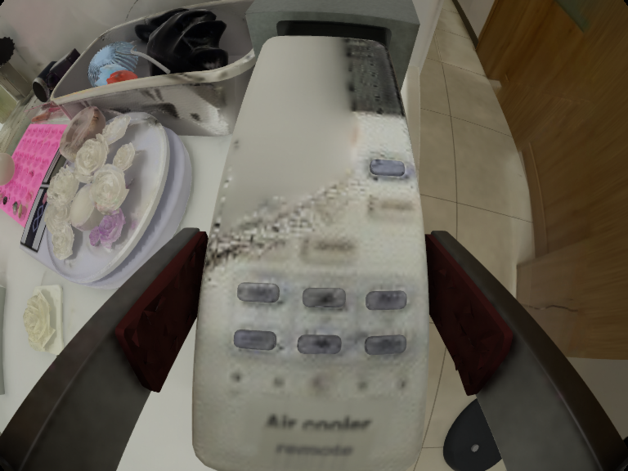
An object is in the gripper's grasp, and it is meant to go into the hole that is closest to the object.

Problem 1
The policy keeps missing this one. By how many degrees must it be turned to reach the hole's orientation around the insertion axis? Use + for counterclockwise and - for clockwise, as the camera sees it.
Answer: 2°
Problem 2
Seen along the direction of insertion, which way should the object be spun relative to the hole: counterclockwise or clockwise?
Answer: It should be spun counterclockwise.
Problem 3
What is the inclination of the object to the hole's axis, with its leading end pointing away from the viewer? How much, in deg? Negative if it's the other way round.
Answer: 3
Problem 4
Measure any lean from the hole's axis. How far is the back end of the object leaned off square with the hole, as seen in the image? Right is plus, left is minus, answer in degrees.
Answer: 5°
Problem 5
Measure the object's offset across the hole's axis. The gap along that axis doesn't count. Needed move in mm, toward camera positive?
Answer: -1.5 mm
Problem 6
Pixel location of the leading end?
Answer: (325, 49)
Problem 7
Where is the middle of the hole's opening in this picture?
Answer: (333, 36)
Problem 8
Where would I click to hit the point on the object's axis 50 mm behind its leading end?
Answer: (323, 126)
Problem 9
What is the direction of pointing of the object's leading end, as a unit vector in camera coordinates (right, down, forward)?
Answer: [0.05, -0.95, 0.32]
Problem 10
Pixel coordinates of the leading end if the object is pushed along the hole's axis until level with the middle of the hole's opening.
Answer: (329, 33)
